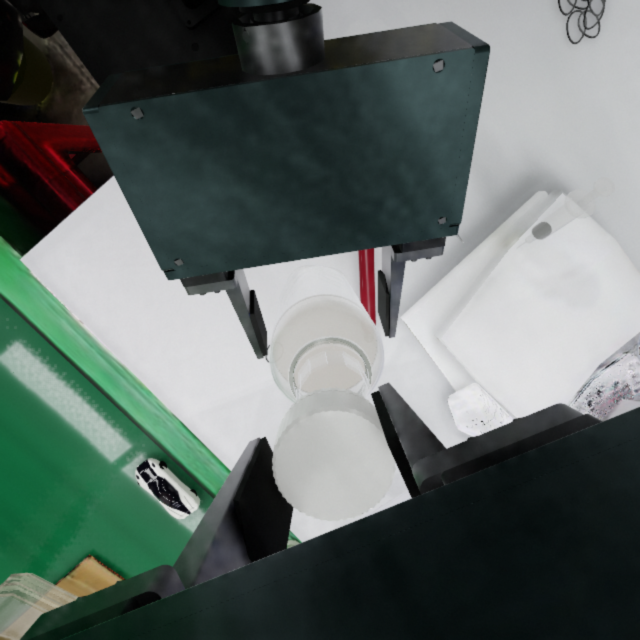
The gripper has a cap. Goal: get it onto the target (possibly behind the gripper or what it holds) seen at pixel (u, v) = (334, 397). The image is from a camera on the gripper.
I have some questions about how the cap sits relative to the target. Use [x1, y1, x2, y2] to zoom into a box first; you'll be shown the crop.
[240, 320, 440, 520]
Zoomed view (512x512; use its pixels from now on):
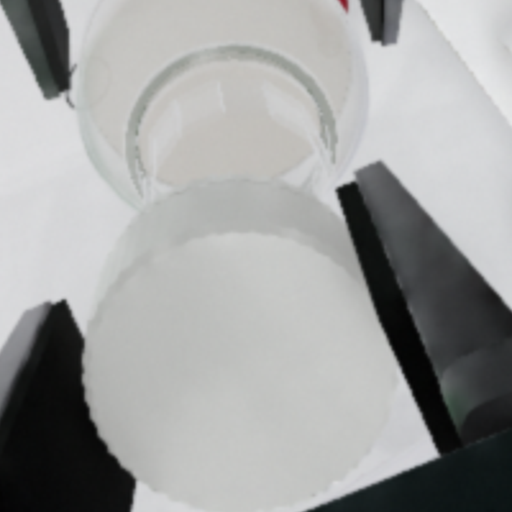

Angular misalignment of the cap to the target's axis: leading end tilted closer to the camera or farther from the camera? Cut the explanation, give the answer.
farther

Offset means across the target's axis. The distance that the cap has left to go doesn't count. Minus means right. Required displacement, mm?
-3.3 mm

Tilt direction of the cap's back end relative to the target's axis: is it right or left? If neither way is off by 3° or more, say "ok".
ok

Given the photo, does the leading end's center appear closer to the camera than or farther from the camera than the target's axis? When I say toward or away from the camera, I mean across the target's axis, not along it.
closer

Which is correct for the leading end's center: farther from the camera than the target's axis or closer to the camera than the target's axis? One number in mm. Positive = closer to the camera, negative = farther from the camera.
1.6
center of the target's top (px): [241, 198]
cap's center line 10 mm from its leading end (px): [238, 341]
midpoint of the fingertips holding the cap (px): [236, 319]
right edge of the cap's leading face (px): [375, 285]
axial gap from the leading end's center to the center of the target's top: 34.0 mm
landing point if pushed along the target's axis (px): [220, 193]
